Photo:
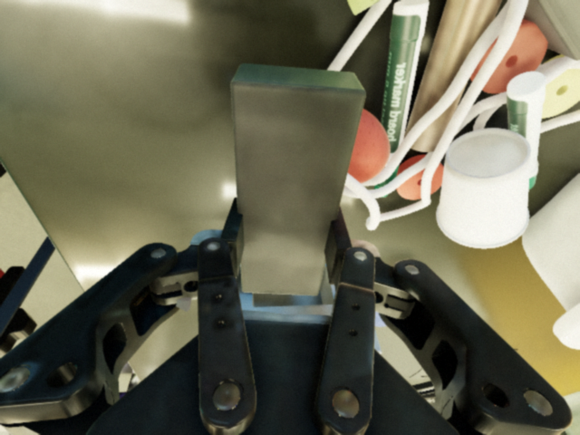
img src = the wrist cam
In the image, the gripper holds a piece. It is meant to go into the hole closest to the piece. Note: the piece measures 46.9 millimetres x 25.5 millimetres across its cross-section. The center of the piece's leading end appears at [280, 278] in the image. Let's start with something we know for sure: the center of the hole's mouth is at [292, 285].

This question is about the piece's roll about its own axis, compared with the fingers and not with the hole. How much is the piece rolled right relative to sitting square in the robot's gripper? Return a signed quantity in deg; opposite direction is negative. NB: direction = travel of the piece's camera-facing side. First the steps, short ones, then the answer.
Across its leading end, its midline runs from [244, 276] to [316, 280]
Square in the fingers, that would run from [244, 276] to [317, 280]
So it's rolled about 1° right
So: +1
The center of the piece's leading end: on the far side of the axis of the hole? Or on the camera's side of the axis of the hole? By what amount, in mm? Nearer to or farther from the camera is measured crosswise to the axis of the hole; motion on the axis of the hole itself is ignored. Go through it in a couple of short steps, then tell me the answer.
Leading end at [280, 278], hole at [292, 285]
Gap along the axis ≈ 1.3 mm
Pushed straight in, it lands at [280, 279]
Its miss has a component of 4.3 px away from the camera
Scale that way ≈ 1.34 px/mm
Offset = 4.3 / 1.34 = 3.2 mm
So: 3.2 mm to the far side
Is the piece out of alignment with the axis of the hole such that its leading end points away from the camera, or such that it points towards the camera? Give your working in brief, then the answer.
Leading end at [280, 278]
50 mm back along its center line: [286, 219]
If it were straight, that would be at [285, 224]
The difference has a component of 4.9 px away from the camera
At about 1.36 px/mm, that's 4.9 / 1.36 = 3.6 mm
Its tail end leans asin(3.6 / 50) = 4° that way, so its leading end points towards the camera
So: Towards
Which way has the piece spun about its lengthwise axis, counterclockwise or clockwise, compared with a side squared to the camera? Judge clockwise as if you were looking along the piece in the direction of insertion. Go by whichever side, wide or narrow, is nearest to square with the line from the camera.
Counterclockwise
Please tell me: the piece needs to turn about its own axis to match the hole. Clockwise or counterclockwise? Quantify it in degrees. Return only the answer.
5 degrees counterclockwise
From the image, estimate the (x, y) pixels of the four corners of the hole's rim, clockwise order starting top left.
[252, 267], [326, 265], [334, 304], [252, 307]
